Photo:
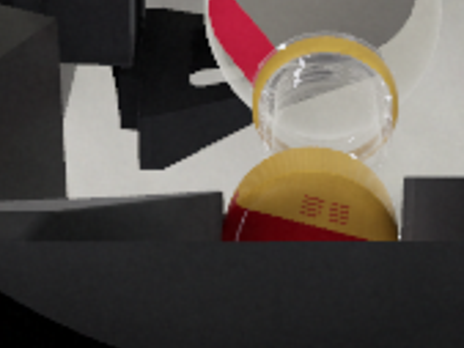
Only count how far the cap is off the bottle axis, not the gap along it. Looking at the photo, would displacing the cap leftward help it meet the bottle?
No

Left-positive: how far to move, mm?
-2.7 mm

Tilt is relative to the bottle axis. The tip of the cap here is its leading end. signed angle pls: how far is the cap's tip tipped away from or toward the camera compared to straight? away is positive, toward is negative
+17°

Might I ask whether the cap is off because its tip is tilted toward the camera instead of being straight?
No

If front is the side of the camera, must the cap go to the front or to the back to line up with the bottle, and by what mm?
To the front, 1.9 mm.

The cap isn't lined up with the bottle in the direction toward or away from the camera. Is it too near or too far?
Too far

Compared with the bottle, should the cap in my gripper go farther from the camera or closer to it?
It should go closer to the camera.
